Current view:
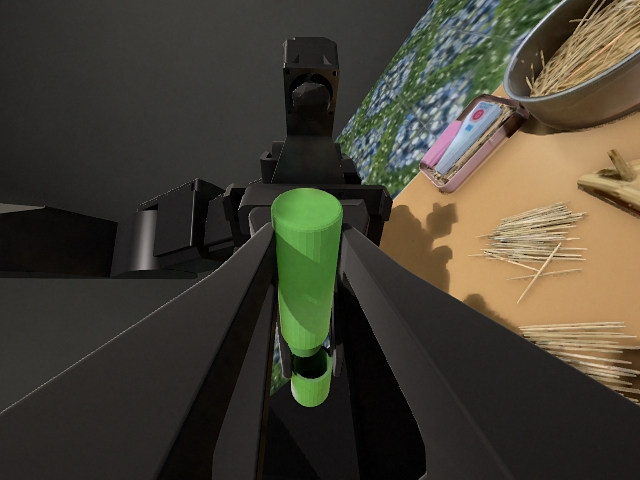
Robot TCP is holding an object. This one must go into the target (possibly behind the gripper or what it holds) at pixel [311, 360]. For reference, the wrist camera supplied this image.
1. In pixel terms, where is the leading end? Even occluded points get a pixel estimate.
[304, 340]
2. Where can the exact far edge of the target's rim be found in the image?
[311, 344]
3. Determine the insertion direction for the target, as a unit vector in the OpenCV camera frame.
[-0.04, 0.79, 0.61]
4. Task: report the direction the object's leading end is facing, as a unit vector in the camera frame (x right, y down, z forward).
[-0.04, 0.75, 0.66]
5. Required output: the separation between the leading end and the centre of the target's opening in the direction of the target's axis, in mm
13.4 mm
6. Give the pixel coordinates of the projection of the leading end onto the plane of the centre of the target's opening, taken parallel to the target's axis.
[304, 357]
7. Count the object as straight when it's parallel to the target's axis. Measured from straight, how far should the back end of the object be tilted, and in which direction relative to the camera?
4°, away from the camera
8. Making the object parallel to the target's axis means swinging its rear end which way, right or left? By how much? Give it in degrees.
0°
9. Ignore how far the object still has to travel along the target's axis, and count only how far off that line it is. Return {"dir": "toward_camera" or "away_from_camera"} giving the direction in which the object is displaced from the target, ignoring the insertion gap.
{"dir": "away_from_camera"}
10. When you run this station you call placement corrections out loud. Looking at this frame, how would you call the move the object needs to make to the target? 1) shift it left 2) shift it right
2
